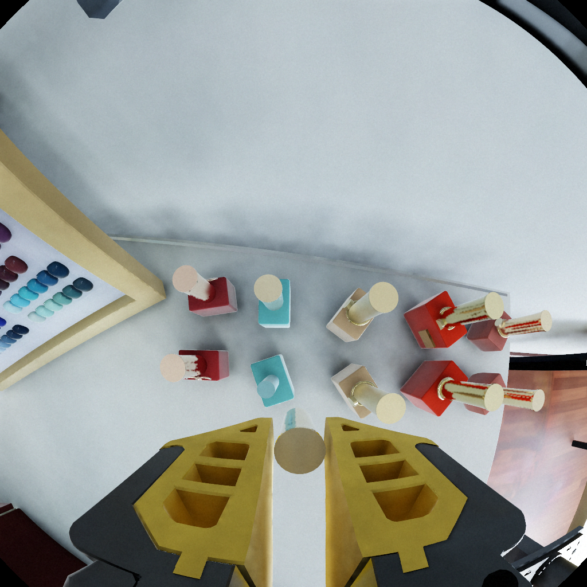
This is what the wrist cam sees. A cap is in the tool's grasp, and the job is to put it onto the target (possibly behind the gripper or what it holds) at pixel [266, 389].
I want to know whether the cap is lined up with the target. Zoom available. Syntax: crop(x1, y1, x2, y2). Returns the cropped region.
crop(240, 350, 360, 470)
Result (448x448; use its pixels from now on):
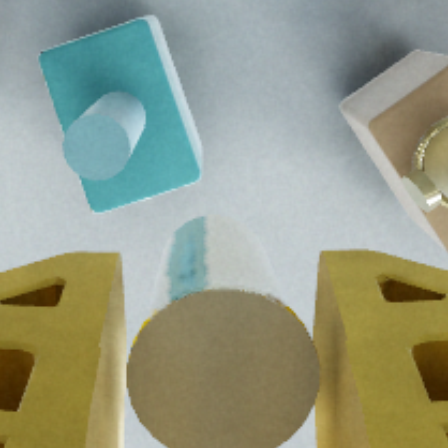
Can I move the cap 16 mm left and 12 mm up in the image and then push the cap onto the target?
Not yet. Tilt the cap's back end 3° down in the image, pivoting on its leading end. Then make that move, and slide it straight on.
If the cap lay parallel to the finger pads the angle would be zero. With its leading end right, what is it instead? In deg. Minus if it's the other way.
0
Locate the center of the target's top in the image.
(96, 147)
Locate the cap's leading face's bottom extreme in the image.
(213, 315)
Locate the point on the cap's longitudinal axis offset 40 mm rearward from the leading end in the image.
(222, 361)
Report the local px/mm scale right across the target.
7.3
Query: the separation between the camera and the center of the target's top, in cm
14.1 cm
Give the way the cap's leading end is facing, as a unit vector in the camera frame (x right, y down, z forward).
[0.00, 0.26, 0.96]
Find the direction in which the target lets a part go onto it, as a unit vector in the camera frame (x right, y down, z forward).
[0.00, 0.21, 0.98]
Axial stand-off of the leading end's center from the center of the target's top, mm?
Unclear when looking along the axis: about 15 to 30 mm. A look from the side would help.
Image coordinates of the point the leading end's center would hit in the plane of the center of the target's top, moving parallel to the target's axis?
(212, 231)
